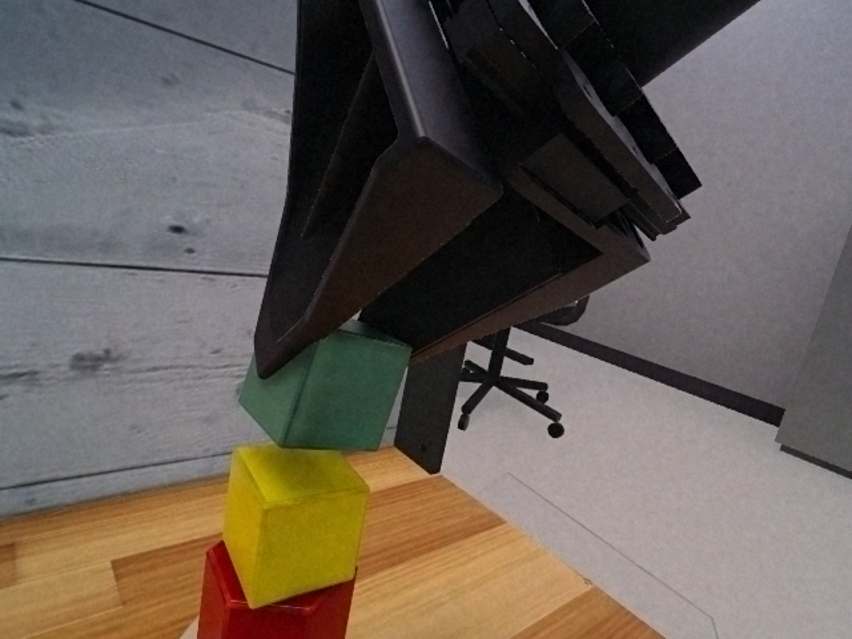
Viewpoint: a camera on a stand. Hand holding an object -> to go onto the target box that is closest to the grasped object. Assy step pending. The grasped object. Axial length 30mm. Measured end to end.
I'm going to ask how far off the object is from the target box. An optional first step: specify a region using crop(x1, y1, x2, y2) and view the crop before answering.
crop(180, 300, 430, 550)
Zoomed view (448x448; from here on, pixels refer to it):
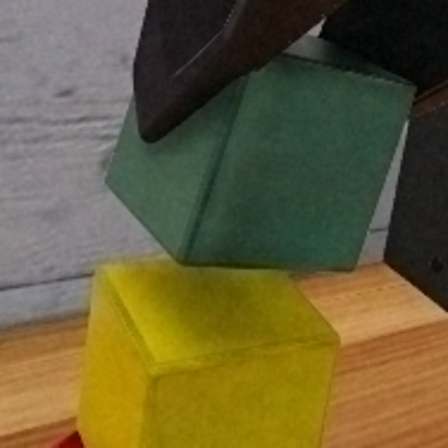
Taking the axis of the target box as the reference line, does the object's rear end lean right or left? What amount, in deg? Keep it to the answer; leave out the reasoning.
9.6 degrees right
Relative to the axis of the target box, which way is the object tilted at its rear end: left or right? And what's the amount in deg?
9.6 degrees right
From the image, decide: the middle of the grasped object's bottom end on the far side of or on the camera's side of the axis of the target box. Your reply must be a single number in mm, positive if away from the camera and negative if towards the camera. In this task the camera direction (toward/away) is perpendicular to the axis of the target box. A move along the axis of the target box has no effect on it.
-0.3
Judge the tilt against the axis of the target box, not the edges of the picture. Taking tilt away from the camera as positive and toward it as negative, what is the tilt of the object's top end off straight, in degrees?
+6.9°
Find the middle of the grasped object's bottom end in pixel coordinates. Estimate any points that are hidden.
(227, 230)
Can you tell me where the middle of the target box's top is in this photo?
(217, 298)
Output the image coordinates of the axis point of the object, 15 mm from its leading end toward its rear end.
(258, 135)
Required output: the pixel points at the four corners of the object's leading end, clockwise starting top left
(100, 184), (264, 201), (356, 277), (176, 269)
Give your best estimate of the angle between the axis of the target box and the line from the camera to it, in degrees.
60.5
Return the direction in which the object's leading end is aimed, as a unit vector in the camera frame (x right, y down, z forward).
[-0.32, 0.94, 0.05]
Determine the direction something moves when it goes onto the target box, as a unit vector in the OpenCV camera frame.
[-0.19, 0.96, 0.20]
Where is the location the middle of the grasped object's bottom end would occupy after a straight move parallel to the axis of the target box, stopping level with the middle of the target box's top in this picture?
(217, 299)
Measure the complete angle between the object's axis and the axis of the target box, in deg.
11.8
